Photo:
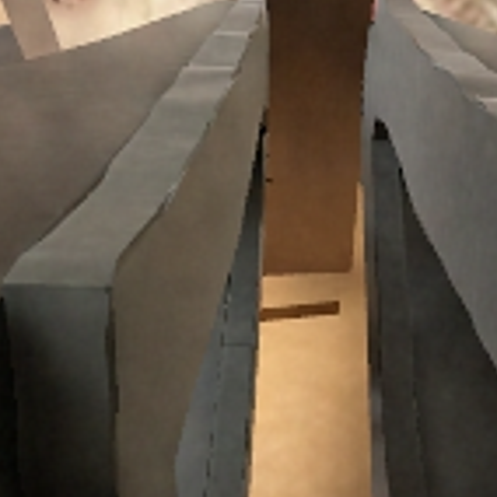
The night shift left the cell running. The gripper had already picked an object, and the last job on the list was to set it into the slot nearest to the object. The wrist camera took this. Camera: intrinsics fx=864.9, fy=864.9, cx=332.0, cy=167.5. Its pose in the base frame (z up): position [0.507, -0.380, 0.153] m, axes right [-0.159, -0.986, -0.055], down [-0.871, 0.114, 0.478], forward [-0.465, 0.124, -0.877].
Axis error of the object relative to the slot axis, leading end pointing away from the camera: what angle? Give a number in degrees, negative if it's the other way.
+7
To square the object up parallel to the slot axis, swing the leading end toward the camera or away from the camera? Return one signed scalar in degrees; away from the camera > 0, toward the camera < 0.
-7
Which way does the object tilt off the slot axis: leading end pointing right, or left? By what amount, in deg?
10° left
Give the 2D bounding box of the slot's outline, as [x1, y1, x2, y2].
[240, 300, 339, 324]
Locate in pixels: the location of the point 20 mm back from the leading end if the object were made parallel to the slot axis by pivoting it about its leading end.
[271, 163]
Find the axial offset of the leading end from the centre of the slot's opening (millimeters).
4
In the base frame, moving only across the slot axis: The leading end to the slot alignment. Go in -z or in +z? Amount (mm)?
3 mm +z
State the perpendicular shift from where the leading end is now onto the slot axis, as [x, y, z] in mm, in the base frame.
[-1.0, 2.7, 3.2]
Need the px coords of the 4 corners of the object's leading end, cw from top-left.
[258, 269], [350, 266], [351, 272], [258, 276]
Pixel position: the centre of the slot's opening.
[289, 312]
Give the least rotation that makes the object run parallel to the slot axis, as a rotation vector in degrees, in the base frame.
[-3, 3, 11]
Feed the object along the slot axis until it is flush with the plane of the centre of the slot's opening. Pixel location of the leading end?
[310, 289]
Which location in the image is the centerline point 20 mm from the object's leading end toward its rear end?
[307, 169]
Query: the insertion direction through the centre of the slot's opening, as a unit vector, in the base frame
[-0.96, 0.00, -0.29]
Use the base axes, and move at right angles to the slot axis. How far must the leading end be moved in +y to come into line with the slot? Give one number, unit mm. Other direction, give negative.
+3
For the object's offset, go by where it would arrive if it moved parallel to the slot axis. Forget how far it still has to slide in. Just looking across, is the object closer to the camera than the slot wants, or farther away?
farther away
